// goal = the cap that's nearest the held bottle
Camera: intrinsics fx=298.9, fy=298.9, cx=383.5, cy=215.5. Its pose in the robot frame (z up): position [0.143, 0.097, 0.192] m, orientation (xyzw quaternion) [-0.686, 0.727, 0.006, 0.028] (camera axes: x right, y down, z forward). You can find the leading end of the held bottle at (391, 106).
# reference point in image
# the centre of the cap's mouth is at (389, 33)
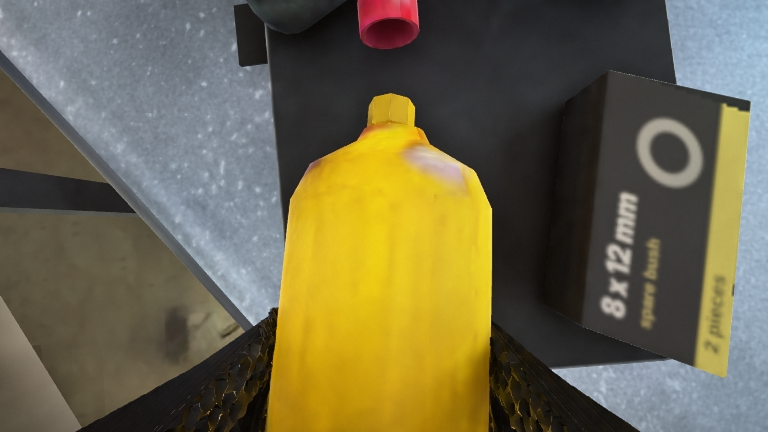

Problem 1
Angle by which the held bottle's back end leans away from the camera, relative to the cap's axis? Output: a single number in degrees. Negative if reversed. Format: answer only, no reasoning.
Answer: -14.3
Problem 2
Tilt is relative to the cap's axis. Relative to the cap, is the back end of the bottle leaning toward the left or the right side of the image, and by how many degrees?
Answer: Toward the left side, 6.6 degrees
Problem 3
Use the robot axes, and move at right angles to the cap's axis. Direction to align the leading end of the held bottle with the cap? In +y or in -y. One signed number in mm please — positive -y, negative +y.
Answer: 0.6
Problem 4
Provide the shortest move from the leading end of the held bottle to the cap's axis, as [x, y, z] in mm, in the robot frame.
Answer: [0.2, -0.6, -1.9]
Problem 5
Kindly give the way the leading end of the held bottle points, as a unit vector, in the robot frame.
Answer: [0.98, -0.12, -0.17]
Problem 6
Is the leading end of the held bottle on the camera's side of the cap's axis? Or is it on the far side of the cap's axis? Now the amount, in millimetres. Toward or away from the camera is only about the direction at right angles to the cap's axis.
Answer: camera's side, 1.9 mm
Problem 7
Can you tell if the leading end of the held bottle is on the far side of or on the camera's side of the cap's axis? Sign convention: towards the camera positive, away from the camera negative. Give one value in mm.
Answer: 1.9
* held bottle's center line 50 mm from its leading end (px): (381, 258)
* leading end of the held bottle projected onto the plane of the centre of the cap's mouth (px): (387, 30)
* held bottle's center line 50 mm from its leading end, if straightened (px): (400, 255)
